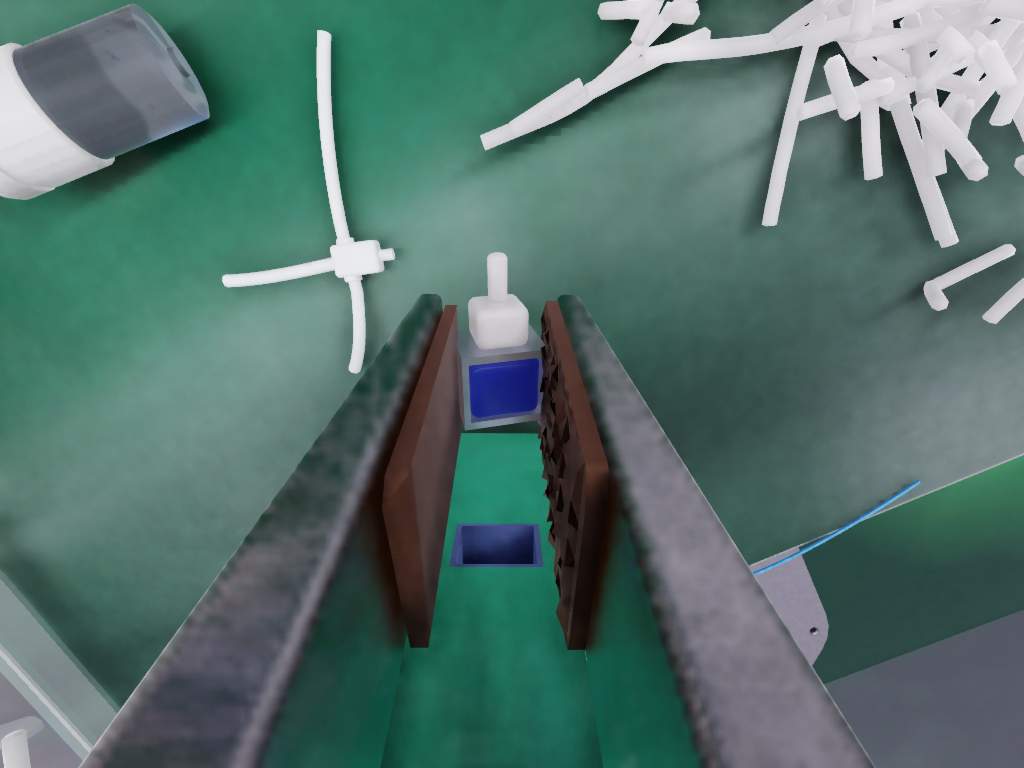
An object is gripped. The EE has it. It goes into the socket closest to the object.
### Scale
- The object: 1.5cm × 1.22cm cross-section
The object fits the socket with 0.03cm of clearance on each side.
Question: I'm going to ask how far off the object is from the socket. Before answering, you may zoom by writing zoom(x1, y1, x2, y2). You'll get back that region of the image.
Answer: zoom(290, 220, 730, 660)
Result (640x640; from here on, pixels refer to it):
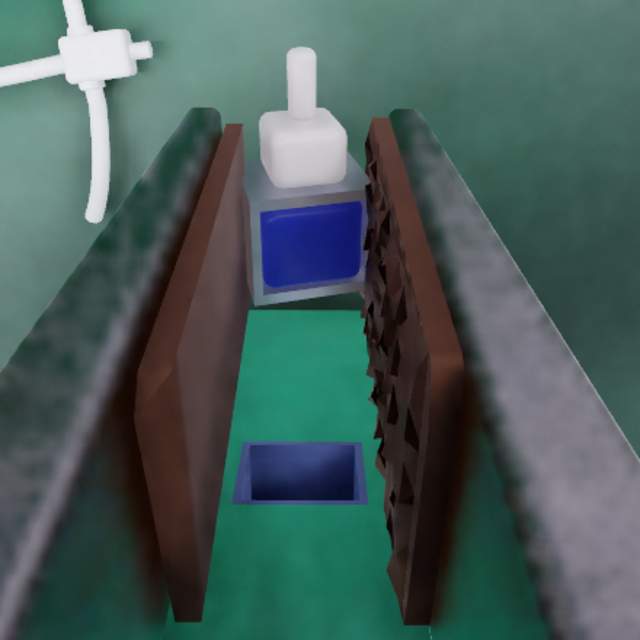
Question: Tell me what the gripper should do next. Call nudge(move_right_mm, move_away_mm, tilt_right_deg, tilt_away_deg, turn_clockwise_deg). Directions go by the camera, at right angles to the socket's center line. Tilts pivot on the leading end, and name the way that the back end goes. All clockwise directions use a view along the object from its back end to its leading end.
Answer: nudge(-0.4, -1.8, 0, 13, 15)
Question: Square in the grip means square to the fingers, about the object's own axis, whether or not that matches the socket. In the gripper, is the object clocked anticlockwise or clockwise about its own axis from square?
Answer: Anticlockwise
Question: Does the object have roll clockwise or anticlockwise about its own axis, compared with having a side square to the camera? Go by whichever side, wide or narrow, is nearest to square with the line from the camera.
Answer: Anticlockwise
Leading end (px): [303, 272]
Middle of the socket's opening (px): [301, 470]
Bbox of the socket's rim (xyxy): [240, 444, 359, 500]
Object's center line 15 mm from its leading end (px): [302, 166]
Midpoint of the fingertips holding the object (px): [304, 210]
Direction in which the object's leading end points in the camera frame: [-0.01, 0.88, 0.48]
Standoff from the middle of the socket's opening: 29 mm
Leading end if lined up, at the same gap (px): [300, 277]
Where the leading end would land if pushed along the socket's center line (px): [303, 463]
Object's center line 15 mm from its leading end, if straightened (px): [303, 158]
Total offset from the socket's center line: 2 mm
